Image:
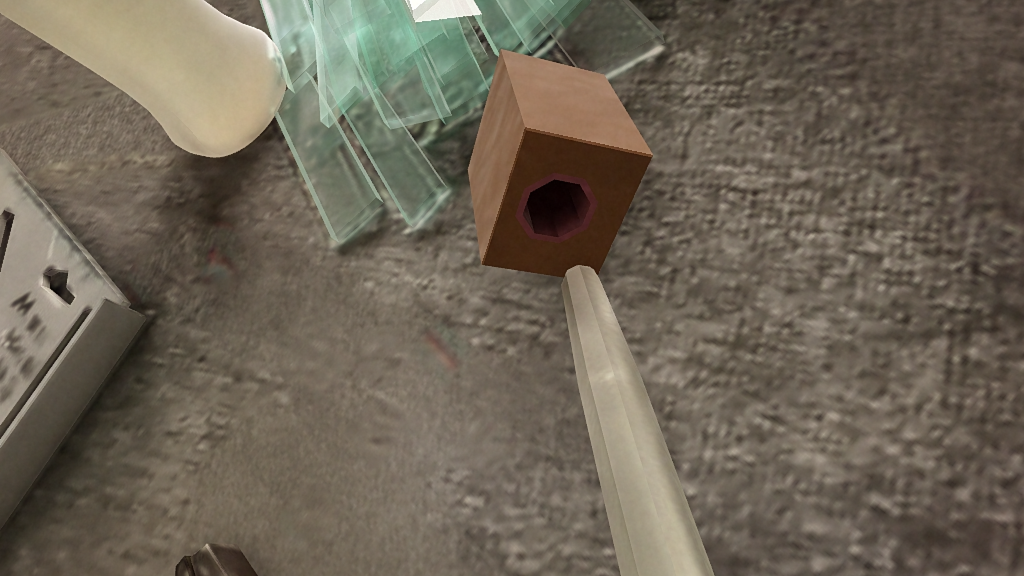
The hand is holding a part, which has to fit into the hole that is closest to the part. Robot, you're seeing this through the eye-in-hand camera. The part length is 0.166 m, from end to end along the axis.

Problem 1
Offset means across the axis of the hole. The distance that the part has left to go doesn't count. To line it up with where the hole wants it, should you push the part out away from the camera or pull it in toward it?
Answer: Push out
